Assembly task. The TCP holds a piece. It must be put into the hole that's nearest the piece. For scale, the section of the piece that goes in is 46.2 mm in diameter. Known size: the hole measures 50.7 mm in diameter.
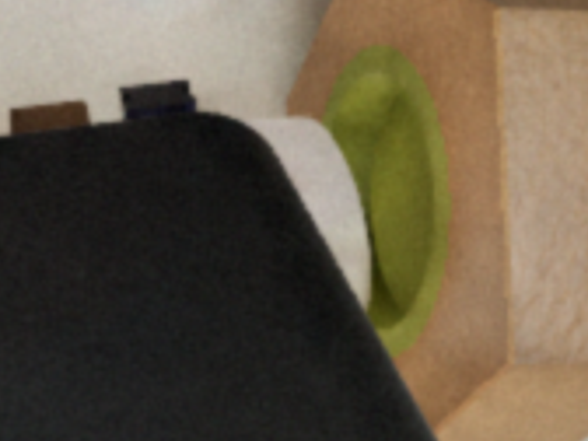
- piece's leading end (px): (324, 225)
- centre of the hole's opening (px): (371, 202)
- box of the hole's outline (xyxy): [322, 72, 433, 330]
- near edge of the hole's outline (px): (434, 199)
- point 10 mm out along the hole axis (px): (324, 202)
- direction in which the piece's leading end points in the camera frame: [0.96, -0.19, 0.21]
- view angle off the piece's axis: 70 degrees
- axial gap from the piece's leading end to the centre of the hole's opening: 9.1 mm
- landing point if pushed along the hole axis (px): (367, 225)

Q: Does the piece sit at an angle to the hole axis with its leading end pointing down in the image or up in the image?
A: up

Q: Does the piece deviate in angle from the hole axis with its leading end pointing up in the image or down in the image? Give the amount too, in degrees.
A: up, 10 degrees

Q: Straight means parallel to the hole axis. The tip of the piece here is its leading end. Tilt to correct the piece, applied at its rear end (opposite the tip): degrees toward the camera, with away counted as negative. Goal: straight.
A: 2°

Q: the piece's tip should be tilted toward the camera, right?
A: no

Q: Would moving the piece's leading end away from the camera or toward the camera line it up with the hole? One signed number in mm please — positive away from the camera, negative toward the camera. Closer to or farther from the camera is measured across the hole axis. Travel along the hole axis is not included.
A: -2.3

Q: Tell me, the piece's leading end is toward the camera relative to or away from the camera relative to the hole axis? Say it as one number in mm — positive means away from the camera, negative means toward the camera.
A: +2.3

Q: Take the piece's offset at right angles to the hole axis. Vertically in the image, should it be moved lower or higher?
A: Higher
